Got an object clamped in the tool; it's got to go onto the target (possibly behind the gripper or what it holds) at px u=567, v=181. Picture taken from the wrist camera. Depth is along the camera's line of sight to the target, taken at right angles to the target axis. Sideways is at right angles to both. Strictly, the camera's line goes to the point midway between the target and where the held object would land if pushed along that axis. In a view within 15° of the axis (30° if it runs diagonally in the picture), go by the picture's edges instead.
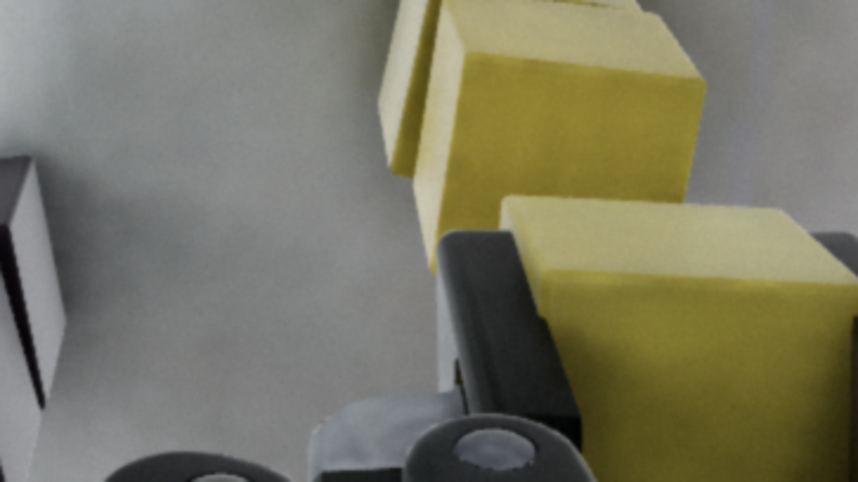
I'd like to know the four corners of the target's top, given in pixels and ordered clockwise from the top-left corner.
(464, 51), (711, 80), (666, 307), (428, 278)
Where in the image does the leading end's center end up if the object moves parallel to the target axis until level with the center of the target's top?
(581, 216)
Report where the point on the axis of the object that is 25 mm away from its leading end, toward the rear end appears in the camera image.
(695, 435)
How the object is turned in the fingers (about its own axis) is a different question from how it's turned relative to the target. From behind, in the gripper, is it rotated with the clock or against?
with
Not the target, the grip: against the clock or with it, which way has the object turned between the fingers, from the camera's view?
with
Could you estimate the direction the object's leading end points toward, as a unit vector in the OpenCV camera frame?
[0.02, -0.12, 0.99]
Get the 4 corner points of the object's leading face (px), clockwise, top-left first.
(500, 192), (784, 206), (761, 477), (482, 463)
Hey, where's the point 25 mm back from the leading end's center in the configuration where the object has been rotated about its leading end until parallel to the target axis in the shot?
(691, 479)
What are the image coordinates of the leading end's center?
(631, 336)
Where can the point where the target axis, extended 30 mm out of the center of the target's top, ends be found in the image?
(618, 304)
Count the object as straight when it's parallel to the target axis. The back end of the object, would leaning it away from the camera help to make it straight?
Yes
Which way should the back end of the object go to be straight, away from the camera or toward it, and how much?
Away from the camera, 8 degrees.
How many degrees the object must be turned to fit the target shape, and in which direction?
4° clockwise
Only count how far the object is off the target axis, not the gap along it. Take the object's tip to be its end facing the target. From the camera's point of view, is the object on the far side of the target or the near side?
The far side
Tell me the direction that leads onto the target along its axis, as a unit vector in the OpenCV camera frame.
[0.03, -0.26, 0.96]
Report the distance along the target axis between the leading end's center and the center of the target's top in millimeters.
28.1 mm
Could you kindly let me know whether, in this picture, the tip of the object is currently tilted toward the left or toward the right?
The tip is tilted toward the left.
